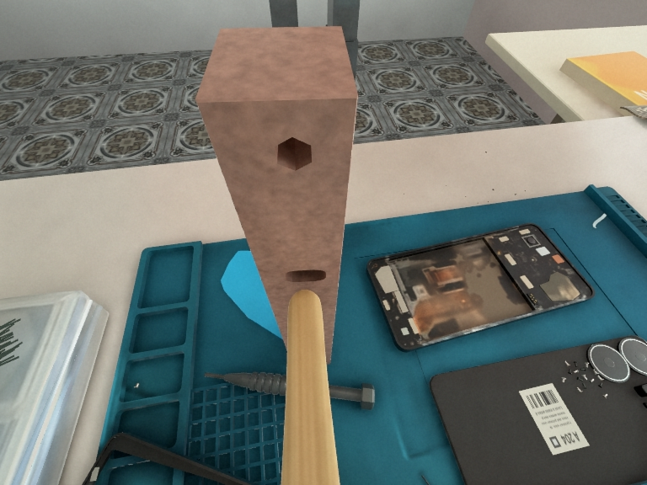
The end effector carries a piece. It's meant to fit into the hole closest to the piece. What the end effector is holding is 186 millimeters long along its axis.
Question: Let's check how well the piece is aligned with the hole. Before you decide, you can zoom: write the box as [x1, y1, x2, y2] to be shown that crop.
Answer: [230, 250, 380, 400]
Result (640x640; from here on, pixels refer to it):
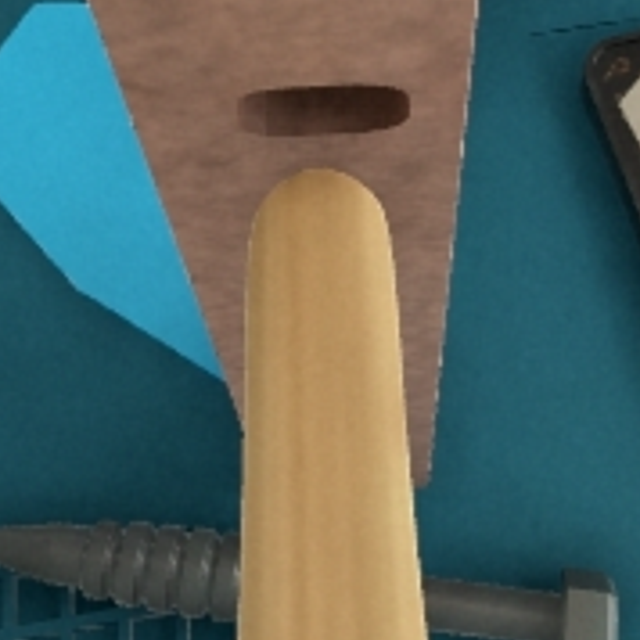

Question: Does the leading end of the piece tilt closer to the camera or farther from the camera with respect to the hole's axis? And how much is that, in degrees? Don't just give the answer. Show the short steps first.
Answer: If it were straight, the piece would be seen about 65° from end-on
It's seen about 57° from end-on
Its rear end leans 65 - 57 = 8° closer to the camera, so its leading end points farther from the camera
Final answer: Farther, 8°

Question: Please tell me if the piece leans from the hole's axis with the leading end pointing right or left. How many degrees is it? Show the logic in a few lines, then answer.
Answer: Leading end at x=317, y=177
20 mm back along its center line: x=326, y=448
If it were straight, that would be at x=325, y=463
The difference has a component of 1.4 px right
At about 15.88 px/mm, that's 1.4 / 15.88 = 0.1 mm
Its rear end leans asin(0.1 / 20) = 0° that way
Final answer: 0°

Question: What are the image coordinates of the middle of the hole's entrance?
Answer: x=322, y=111

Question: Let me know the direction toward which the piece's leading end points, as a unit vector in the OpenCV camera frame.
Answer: [-0.07, -0.73, 0.68]

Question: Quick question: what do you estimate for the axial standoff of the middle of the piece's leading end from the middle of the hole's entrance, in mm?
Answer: 5.8 mm

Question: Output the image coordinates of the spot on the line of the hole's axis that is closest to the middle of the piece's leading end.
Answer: x=324, y=180

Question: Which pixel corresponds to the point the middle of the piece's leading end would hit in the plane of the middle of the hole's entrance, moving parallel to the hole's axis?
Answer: x=316, y=107

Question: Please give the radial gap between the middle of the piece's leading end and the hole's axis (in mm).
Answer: 0.8 mm
